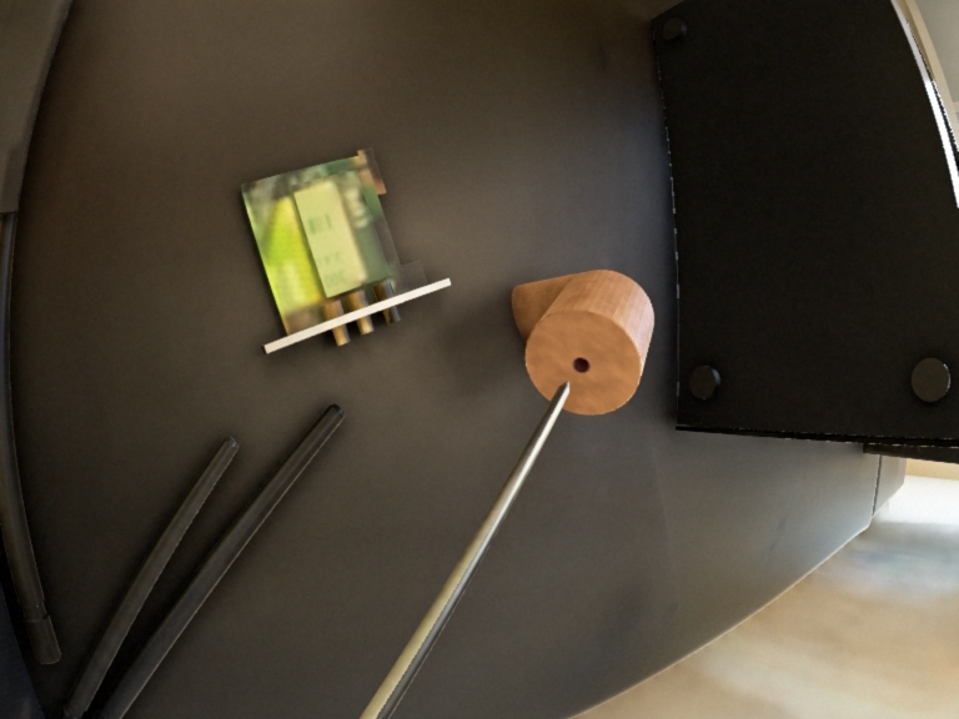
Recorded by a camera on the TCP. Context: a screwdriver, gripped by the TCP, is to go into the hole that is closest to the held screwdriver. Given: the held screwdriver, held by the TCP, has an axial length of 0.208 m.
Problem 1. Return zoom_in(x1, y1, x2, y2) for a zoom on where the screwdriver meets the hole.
zoom_in(520, 310, 650, 440)
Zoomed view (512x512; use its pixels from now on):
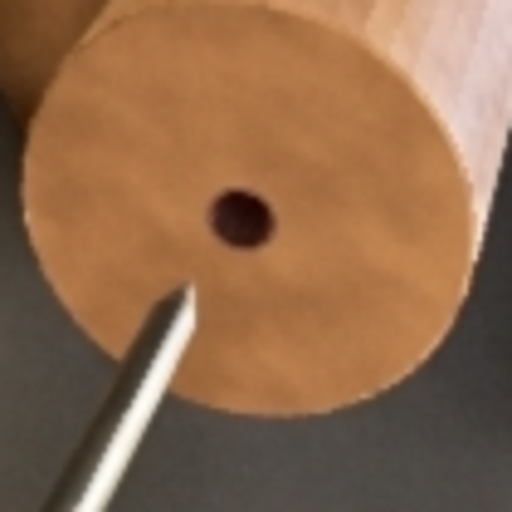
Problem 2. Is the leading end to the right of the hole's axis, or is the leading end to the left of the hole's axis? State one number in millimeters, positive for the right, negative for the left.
-1.6
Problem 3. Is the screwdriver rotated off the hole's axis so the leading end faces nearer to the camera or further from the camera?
Further
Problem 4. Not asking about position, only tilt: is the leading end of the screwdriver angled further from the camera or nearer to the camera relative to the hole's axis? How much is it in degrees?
4.0 degrees further
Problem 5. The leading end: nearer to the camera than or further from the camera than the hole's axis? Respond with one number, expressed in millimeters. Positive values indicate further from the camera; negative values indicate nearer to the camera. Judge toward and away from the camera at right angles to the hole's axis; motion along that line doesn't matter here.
0.6
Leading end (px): [187, 287]
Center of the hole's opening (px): [241, 219]
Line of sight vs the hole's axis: 31.8 degrees
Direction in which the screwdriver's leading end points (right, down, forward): [0.38, -0.41, 0.83]
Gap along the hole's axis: 12.9 mm
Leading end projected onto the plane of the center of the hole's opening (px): [223, 216]
